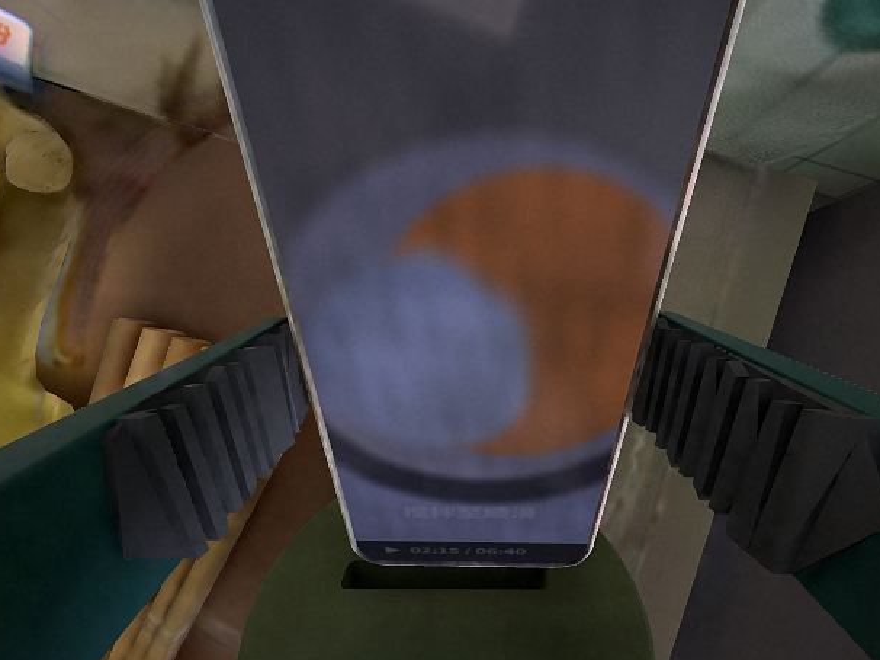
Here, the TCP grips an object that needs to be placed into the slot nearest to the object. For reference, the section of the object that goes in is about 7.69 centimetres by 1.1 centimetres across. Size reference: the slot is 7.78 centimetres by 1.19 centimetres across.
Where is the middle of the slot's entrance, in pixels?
(445, 574)

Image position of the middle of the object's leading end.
(469, 553)

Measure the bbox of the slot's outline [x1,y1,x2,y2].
[339, 560, 552, 589]

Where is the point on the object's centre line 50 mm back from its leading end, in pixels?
(468, 443)

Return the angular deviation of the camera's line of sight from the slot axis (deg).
39°

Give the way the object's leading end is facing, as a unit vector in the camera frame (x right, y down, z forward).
[0.03, 0.88, 0.48]

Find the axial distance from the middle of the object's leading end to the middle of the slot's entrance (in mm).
19 mm

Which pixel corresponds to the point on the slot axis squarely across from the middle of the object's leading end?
(443, 534)

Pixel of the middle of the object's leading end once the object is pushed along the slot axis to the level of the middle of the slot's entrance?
(470, 594)

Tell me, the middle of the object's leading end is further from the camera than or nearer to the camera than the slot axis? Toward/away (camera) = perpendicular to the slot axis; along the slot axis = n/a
nearer

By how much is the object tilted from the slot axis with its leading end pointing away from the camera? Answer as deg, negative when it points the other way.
11

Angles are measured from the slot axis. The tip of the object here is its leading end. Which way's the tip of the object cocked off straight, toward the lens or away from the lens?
Away

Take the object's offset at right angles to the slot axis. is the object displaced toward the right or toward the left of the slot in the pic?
toward the right

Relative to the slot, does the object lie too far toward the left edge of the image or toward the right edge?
It lies too far toward the right edge.

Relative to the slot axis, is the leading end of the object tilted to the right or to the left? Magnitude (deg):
0°
